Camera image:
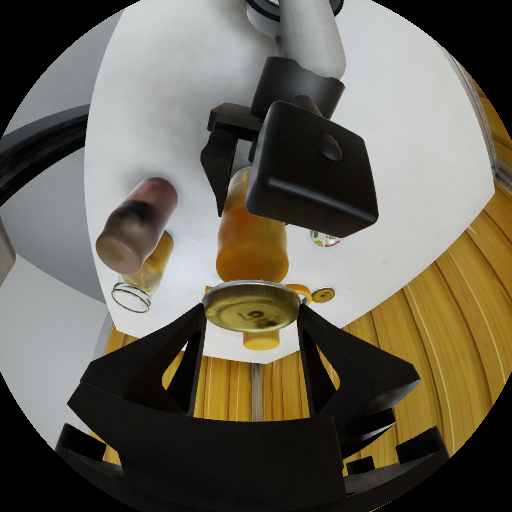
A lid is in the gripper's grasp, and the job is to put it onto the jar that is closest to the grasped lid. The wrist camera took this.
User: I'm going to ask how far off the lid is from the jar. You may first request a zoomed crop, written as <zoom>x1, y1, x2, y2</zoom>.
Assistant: <zoom>180, 240, 320, 380</zoom>
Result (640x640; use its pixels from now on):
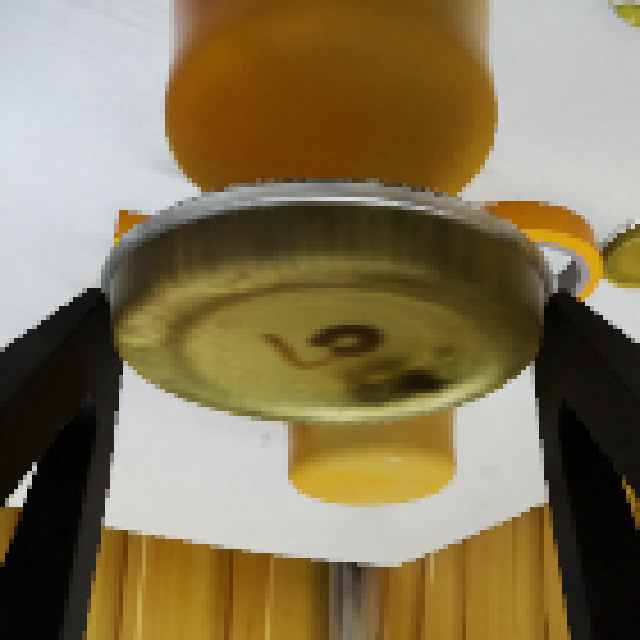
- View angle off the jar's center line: 50 deg
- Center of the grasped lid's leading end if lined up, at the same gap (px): (330, 304)
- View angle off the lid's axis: 64 deg

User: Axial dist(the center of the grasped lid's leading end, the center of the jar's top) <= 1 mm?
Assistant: No

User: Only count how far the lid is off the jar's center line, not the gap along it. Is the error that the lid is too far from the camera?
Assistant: No
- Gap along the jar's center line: 26 mm

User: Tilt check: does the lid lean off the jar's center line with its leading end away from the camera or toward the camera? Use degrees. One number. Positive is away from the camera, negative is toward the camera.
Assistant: -4
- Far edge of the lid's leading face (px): (327, 376)
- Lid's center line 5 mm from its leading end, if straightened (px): (327, 329)
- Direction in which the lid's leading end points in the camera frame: [0.00, -0.76, 0.65]
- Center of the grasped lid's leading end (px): (327, 296)

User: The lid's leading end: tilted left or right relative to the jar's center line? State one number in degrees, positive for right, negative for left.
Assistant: 1

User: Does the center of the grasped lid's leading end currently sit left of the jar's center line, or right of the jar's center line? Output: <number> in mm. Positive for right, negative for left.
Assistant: 0
